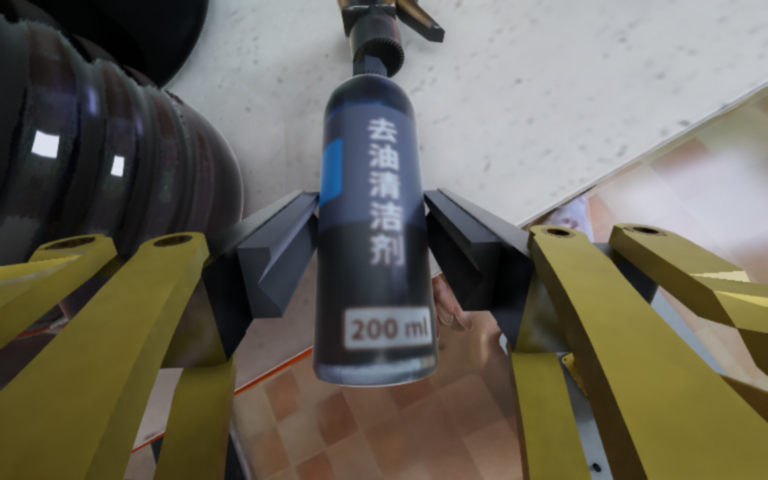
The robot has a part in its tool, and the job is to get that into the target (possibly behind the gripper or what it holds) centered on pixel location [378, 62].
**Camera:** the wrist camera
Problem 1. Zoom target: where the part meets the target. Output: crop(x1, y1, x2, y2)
crop(260, 0, 480, 220)
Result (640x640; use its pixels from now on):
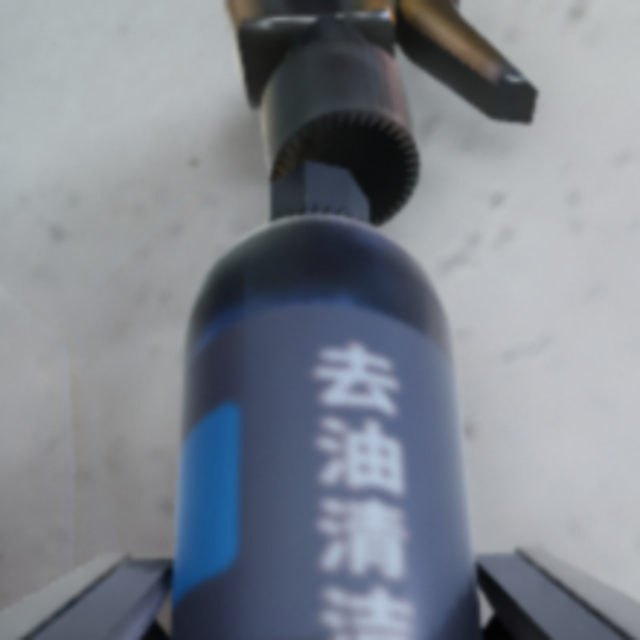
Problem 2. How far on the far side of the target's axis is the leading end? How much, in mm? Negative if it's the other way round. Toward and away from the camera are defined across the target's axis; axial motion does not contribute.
2.4
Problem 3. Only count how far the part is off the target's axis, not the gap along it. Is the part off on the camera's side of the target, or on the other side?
the other side
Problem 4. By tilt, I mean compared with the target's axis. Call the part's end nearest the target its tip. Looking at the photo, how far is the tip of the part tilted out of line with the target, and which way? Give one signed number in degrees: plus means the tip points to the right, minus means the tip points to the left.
5°
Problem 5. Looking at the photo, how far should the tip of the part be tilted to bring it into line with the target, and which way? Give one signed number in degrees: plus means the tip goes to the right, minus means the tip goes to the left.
-5°
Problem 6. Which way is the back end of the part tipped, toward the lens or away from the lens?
Toward the lens
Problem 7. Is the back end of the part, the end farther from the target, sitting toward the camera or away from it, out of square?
Toward the camera
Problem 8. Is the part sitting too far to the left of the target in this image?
Yes
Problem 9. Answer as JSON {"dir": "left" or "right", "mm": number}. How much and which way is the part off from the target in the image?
{"dir": "left", "mm": 6.6}
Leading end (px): (316, 211)
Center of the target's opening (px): (345, 180)
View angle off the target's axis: 47°
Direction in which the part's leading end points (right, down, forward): [-0.04, -0.95, 0.31]
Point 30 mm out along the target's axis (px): (367, 317)
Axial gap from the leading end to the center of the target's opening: 3.2 mm
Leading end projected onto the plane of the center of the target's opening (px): (314, 196)
